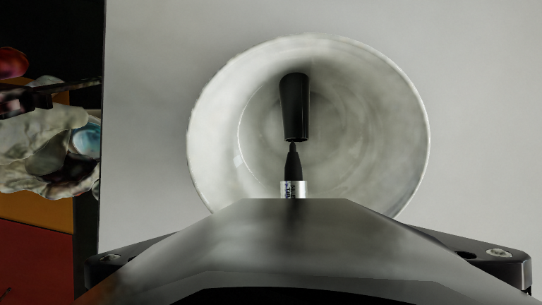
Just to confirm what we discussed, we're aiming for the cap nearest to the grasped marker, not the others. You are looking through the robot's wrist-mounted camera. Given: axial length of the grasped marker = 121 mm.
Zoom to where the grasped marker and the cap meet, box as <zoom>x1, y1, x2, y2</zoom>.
<zoom>230, 100, 330, 200</zoom>
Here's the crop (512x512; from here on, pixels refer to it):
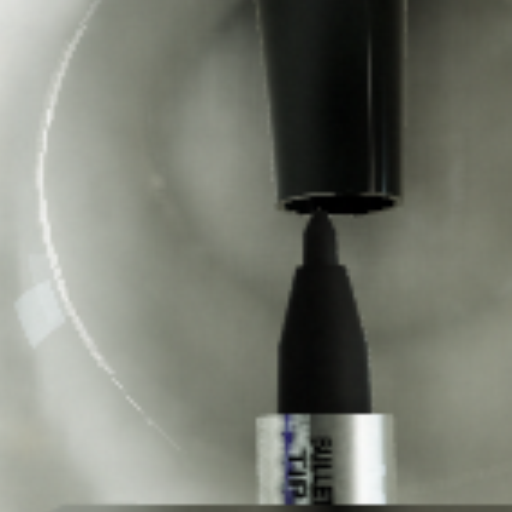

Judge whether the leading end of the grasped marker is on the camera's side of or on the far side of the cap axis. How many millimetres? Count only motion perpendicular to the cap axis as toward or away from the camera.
Hard to tell from this view: somewhere between 8 mm to the camera's side and 2 mm to the far side. I'd look again from closer, or from another side.
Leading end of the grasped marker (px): (319, 209)
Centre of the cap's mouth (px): (339, 204)
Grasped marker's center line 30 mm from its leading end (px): (326, 472)
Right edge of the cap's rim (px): (395, 202)
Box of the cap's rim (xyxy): [283, 193, 395, 215]
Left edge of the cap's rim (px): (283, 206)
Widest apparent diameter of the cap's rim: 112 px
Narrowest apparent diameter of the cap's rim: 21 px
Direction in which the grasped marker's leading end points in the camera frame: [-0.02, -0.99, 0.14]
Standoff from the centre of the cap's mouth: 2 mm
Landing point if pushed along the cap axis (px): (319, 195)
